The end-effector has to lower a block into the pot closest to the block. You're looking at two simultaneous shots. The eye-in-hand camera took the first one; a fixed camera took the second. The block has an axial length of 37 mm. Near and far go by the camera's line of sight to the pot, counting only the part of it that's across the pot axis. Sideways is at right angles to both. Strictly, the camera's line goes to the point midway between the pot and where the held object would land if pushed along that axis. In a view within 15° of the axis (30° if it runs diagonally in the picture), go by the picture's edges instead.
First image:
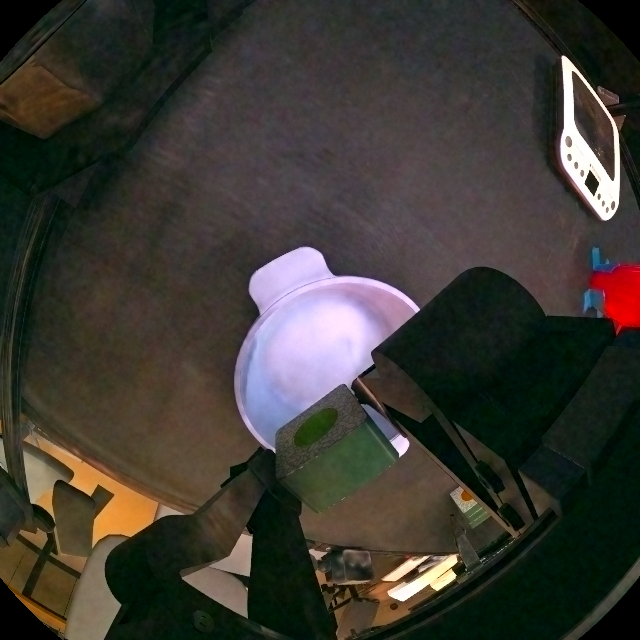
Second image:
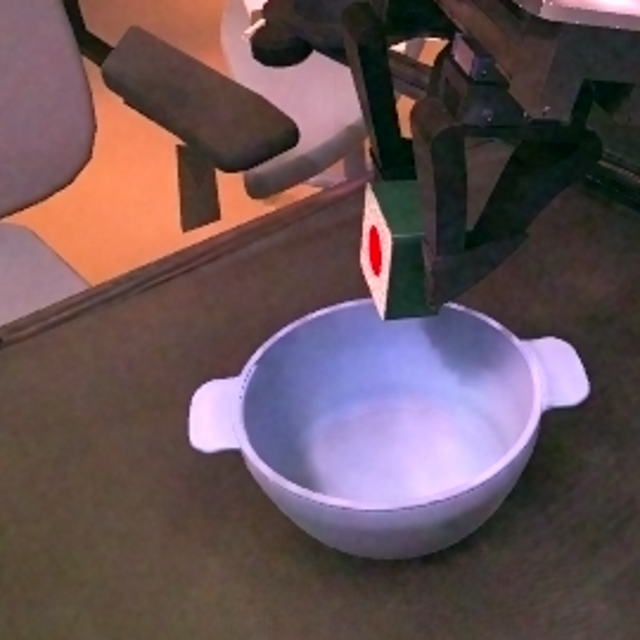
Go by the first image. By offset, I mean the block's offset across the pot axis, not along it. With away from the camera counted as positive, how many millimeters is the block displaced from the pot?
-7.3 mm
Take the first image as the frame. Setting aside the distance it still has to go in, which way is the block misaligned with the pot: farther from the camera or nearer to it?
Nearer
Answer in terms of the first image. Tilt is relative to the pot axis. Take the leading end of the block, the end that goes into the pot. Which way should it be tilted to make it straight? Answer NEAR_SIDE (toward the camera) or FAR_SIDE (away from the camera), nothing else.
NEAR_SIDE
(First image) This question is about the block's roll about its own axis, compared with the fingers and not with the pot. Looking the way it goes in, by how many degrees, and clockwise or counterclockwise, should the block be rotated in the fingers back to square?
It should be rotated 3° counterclockwise back to square.
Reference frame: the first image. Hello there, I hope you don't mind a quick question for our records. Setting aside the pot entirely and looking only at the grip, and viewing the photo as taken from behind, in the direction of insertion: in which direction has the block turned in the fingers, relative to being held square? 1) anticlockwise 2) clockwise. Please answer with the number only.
2
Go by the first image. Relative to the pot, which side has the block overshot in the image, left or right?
Left
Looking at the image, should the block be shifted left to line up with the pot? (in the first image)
No
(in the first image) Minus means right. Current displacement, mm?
17.0 mm
